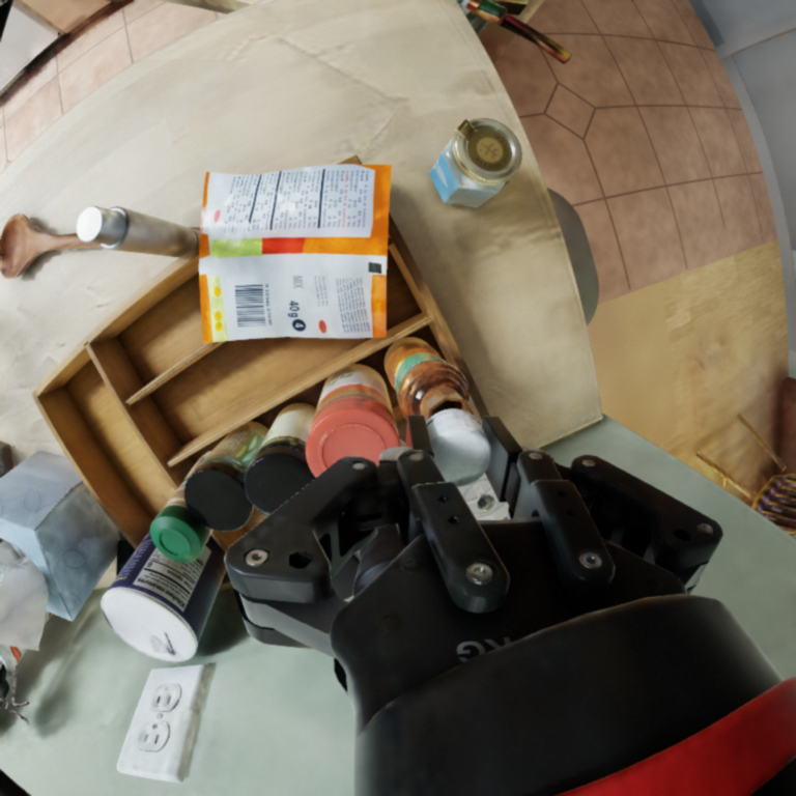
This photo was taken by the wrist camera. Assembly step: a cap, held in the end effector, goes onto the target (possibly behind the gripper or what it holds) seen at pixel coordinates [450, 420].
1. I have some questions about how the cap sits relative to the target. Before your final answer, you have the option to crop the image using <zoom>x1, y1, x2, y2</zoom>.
<zoom>380, 380, 500, 500</zoom>
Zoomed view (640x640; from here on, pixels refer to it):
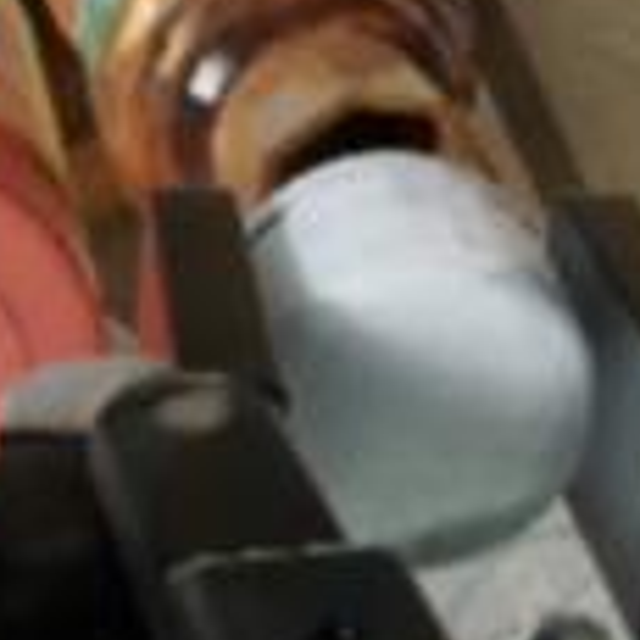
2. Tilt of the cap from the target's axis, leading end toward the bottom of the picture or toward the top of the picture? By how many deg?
0 deg
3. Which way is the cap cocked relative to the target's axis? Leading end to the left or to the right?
right
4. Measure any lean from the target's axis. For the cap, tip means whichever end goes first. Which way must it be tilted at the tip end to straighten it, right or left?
left
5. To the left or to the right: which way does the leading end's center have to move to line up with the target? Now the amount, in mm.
right, 3.9 mm
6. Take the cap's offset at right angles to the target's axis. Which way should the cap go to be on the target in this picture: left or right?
right
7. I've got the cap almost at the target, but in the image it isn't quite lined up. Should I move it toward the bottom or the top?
top
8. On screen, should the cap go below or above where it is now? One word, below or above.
above
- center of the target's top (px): x=376, y=212
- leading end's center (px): x=380, y=318
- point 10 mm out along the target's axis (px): x=402, y=250
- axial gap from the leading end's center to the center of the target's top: 18.7 mm
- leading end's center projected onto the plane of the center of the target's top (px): x=334, y=241
